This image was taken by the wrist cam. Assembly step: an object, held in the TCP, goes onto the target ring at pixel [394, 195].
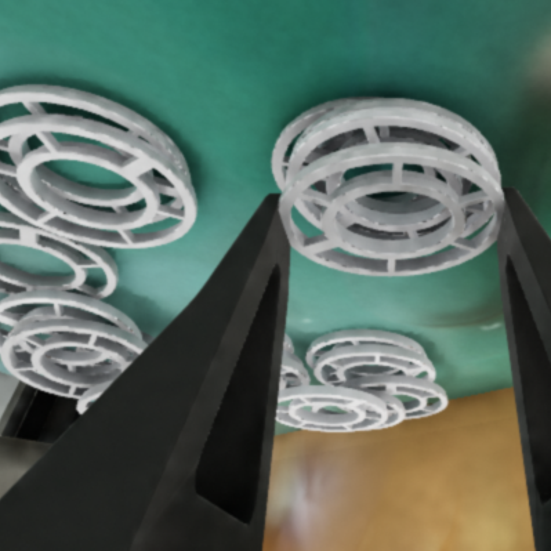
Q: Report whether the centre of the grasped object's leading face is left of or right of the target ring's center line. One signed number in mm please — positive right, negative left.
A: 0.2
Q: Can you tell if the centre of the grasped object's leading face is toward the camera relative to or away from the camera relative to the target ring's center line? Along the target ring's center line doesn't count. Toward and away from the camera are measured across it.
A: toward
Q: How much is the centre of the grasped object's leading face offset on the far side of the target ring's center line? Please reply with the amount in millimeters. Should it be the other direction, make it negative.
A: -2.3
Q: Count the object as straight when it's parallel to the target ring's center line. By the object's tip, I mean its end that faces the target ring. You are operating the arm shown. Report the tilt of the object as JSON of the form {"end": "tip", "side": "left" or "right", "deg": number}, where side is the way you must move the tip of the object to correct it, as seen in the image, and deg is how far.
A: {"end": "tip", "side": "right", "deg": 4}
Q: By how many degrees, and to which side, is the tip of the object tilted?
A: 4° to the left
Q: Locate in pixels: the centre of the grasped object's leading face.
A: [394, 209]
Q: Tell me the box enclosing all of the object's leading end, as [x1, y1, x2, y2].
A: [283, 141, 501, 259]
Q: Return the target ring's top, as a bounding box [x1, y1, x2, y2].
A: [285, 119, 501, 251]
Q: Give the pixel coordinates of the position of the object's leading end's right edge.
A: [499, 210]
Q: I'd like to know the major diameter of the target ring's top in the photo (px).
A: 216 px
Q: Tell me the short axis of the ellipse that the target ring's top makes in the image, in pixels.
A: 133 px
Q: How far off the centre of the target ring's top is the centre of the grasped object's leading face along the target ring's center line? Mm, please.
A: 6.0 mm
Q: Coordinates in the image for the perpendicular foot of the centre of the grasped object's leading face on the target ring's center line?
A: [392, 215]
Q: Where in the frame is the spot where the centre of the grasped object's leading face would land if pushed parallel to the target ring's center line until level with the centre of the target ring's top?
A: [395, 189]
